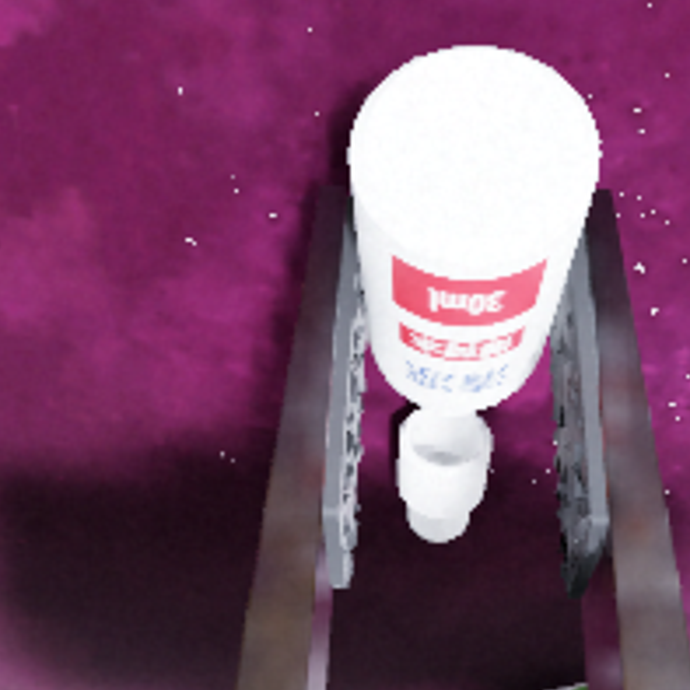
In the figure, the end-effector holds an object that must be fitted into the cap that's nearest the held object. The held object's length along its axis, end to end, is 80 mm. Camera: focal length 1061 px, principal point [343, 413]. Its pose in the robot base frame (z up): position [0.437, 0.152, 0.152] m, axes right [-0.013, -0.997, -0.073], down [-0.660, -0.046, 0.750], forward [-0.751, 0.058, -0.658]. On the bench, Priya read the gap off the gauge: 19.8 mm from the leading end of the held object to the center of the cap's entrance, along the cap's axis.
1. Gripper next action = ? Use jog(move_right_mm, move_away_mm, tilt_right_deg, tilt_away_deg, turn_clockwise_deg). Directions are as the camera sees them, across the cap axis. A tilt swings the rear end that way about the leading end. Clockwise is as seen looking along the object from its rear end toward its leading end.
jog(0.0, 3.4, 0, 24, 0)
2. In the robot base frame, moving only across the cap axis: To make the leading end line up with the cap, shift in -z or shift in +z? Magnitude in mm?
-z, 3.4 mm
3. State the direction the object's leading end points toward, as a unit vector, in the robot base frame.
[-0.92, -0.02, -0.40]
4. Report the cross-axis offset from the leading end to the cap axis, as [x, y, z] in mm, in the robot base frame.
[0.0, -0.2, -3.4]
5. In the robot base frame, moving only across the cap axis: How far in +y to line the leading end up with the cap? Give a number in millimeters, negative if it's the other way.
-0.2
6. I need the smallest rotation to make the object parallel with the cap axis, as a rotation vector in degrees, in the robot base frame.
[0, 24, -1]
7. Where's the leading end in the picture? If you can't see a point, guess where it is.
[450, 381]
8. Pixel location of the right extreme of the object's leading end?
[490, 384]
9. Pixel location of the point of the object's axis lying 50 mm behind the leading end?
[462, 260]
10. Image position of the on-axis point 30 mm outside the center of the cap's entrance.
[455, 328]
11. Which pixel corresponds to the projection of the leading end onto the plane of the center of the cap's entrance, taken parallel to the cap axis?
[444, 449]
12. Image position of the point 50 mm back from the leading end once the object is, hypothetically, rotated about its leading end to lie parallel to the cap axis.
[471, 151]
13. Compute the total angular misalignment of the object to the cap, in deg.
24°
